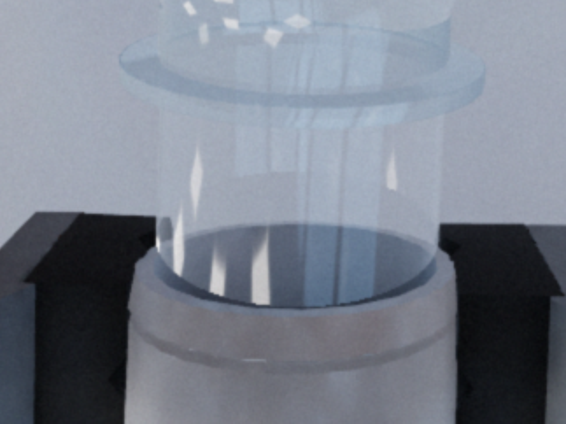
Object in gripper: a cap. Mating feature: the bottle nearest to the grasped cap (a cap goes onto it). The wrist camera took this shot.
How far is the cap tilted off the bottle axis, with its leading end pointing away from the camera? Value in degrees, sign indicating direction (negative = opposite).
13
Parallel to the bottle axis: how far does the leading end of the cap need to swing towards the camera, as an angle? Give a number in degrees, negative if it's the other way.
13
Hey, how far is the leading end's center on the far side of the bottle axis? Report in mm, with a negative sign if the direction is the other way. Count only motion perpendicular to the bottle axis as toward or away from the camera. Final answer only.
2.7
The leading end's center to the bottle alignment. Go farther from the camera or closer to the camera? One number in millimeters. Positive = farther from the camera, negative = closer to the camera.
-2.7
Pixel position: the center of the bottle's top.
(304, 74)
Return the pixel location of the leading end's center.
(297, 258)
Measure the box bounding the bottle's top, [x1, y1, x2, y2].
[120, 36, 483, 135]
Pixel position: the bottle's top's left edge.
(126, 69)
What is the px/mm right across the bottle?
10.7
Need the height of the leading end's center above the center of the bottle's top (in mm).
19.1 mm
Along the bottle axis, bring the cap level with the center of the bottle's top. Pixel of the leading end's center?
(304, 66)
